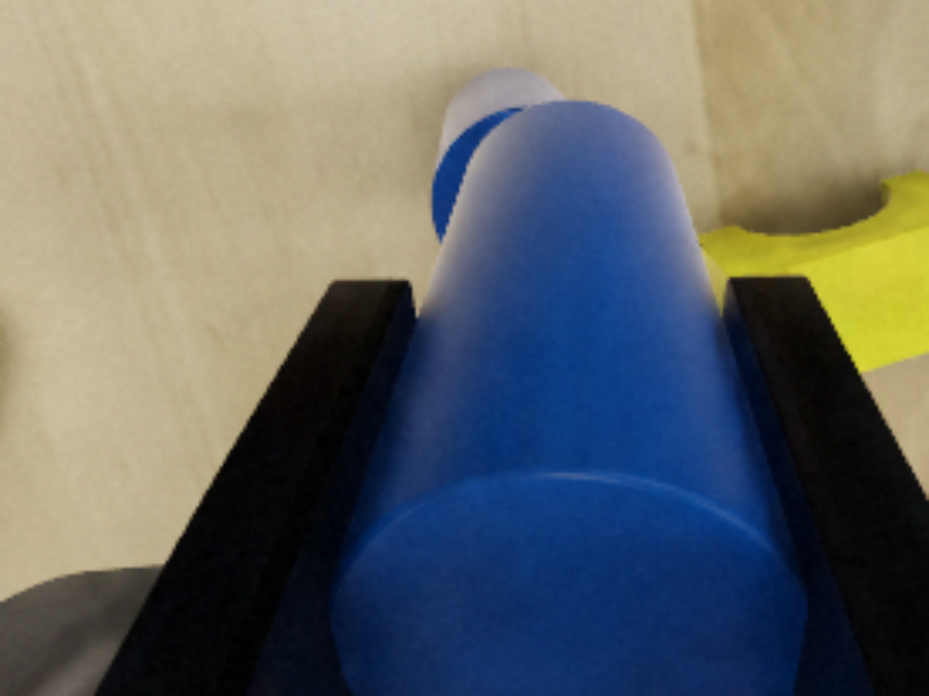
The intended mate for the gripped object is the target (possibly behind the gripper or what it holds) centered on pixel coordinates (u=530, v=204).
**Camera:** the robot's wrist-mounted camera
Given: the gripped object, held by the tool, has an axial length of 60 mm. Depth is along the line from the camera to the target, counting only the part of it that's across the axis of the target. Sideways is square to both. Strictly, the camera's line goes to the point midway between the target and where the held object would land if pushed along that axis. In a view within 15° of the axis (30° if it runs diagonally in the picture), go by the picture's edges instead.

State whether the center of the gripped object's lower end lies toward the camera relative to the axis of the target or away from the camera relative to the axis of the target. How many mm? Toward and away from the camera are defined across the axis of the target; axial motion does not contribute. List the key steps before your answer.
Leading end at (570, 200), target at (530, 204)
Gap along the axis ≈ 8.9 mm
Pushed straight on, it lands at (562, 183)
Its miss has a component of 7.7 px toward the camera
Scale that way ≈ 6.44 px/mm
Offset = 7.7 / 6.44 = 1.2 mm
Final answer: Toward, 1.2 mm
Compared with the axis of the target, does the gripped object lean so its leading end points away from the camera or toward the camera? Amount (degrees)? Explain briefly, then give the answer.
Leading end at (570, 200)
50 mm back along its center line: (567, 516)
If it were straight, that would be at (674, 405)
The difference has a component of 76.7 px away from the camera
At about 12.23 px/mm, that's 76.7 / 12.23 = 6.3 mm
Its tail end leans asin(6.3 / 50) = 7° that way, so its leading end points toward the camera
Final answer: Toward, 7°
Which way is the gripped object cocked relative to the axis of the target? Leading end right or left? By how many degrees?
Right, 11°
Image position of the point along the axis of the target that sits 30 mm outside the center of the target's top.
(554, 284)
